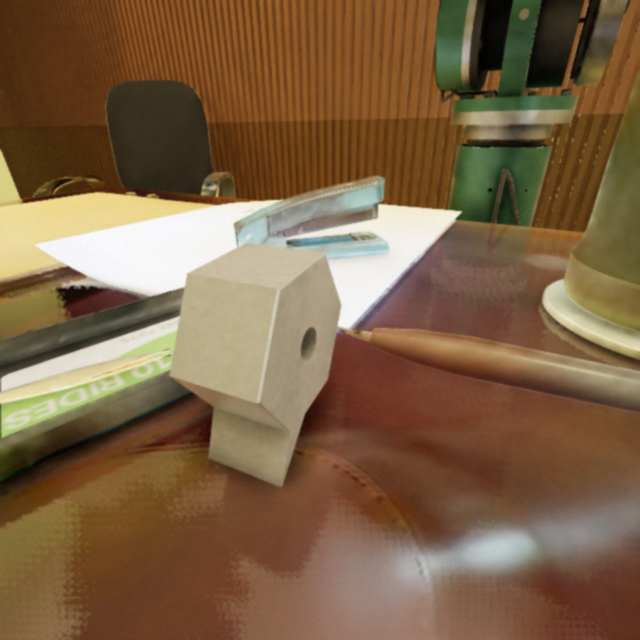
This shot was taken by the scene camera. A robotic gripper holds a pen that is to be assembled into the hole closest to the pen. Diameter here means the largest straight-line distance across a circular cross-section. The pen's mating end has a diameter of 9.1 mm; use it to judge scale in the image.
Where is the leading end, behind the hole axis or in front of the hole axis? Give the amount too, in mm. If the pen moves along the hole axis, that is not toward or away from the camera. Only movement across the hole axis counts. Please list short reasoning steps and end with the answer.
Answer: Leading end at [345, 331], hole at [308, 344]
Gap along the axis ≈ 8.0 mm
Pushed straight in, it lands at [320, 326]
Its miss has a component of 7.8 px away from the viewer
Scale that way ≈ 1.26 px/mm
Offset = 7.8 / 1.26 = 6.2 mm
Answer: Behind, 6.2 mm

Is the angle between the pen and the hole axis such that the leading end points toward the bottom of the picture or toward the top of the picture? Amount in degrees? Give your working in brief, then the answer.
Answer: Leading end at [345, 331]
50 mm back along its center line: [538, 371]
If it were straight, that would be at [538, 371]
The difference has a component of 0.3 px toward the top of the picture
At about 4.12 px/mm, that's 0.3 / 4.12 = 0.1 mm
Its back end leans asin(0.1 / 50) = 0° that way
Answer: 0°
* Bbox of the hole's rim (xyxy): [300, 326, 316, 362]
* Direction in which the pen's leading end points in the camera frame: [-0.91, -0.18, 0.38]
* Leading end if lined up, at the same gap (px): [334, 350]
